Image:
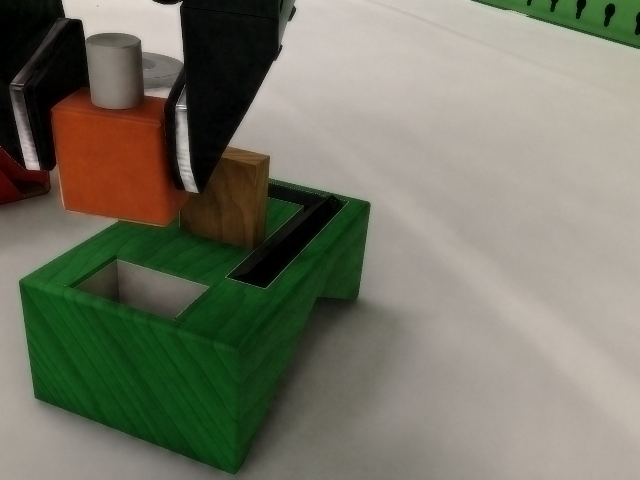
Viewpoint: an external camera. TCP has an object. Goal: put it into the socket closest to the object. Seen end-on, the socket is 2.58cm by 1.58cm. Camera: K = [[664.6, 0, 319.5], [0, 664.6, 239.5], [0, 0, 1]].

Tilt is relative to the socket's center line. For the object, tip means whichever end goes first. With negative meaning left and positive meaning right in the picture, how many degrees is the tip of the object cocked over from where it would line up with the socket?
1.8°
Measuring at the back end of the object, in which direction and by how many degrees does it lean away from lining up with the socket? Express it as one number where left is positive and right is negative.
+1.8°
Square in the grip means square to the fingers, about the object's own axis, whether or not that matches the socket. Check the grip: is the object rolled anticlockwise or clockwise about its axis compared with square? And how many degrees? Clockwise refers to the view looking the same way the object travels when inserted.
Clockwise, 1.2°
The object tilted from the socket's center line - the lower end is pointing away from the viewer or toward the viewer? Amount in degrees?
Away, 4.4°
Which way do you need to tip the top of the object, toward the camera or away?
away
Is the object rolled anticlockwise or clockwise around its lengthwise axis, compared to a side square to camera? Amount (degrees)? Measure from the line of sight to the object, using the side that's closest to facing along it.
Clockwise, 25.8°
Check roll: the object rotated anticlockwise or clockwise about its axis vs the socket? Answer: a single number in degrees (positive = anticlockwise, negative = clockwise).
+12.2
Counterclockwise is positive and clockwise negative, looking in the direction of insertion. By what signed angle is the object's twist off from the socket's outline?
+12.2°
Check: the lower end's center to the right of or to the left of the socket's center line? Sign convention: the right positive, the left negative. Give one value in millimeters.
-2.5
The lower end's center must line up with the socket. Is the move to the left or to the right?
Right
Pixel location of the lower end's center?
(127, 208)
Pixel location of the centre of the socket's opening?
(142, 284)
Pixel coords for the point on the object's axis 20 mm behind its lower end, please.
(120, 120)
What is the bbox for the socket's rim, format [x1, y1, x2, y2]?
[70, 255, 211, 318]
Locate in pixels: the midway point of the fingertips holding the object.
(137, 142)
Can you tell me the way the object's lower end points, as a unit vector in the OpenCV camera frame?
[-0.08, 0.85, 0.53]
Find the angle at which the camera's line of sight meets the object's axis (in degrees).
60.8°
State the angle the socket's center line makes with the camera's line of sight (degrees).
58.8°
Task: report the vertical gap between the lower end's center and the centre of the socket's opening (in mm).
19.7 mm
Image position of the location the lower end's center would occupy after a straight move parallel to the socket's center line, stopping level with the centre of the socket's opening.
(131, 286)
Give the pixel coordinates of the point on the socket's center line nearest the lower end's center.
(139, 206)
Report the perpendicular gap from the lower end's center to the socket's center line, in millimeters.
2.5 mm
